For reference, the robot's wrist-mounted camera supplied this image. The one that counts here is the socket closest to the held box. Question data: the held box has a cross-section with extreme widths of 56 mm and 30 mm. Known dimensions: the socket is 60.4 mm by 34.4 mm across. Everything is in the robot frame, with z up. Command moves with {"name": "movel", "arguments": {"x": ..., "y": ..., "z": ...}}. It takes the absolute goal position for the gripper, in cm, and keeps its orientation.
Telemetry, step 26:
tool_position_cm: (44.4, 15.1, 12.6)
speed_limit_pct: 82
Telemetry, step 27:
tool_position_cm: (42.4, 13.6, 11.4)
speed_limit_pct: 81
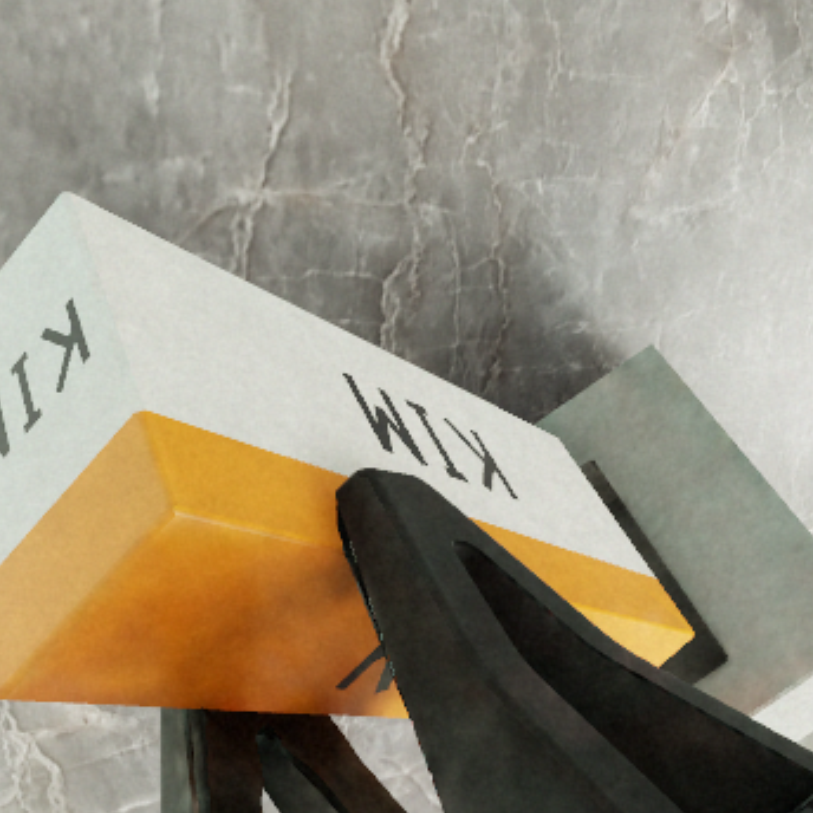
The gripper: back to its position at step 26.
{"name": "movel", "arguments": {"x": 44.4, "y": 15.1, "z": 12.6}}
